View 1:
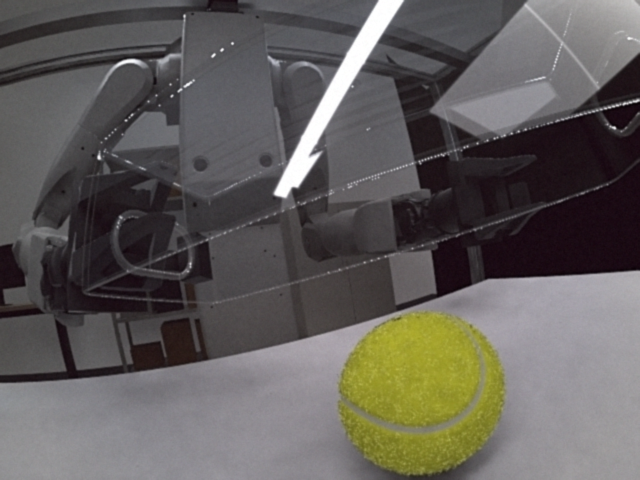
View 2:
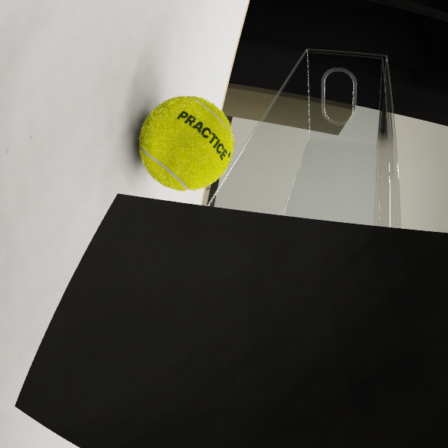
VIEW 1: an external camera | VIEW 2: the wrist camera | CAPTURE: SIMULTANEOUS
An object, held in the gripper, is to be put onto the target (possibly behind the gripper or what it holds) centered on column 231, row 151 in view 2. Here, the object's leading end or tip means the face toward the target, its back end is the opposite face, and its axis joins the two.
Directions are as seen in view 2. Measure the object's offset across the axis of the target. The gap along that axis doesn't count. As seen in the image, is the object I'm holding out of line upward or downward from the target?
downward

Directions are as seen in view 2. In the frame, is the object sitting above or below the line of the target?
Below

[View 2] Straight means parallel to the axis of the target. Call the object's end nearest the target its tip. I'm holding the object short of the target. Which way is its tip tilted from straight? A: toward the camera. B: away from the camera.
B

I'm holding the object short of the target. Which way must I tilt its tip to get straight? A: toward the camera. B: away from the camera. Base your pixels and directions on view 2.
A

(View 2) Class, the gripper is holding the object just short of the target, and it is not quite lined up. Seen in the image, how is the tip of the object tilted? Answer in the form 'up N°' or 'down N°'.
down 6°

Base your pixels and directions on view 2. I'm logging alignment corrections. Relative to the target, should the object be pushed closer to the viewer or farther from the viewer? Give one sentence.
It should be pushed closer to the viewer.

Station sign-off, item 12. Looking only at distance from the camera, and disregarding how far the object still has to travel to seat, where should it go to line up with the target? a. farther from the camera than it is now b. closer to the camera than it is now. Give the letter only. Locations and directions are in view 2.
b

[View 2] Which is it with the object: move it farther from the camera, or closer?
Move it closer to the camera, 2 mm.
